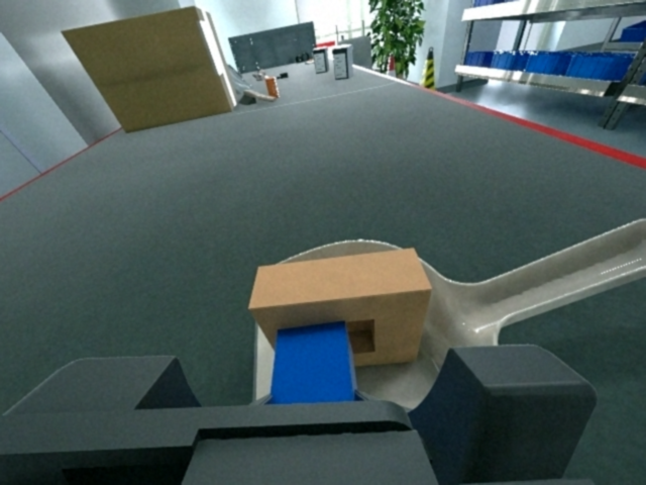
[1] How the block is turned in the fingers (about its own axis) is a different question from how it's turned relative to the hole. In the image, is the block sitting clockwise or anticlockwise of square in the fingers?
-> anticlockwise

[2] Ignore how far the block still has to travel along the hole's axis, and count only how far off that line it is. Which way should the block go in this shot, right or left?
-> It should go right.

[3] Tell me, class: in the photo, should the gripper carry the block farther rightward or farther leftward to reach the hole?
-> It should carry it farther rightward.

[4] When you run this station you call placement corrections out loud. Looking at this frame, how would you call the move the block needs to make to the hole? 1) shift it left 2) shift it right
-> 2
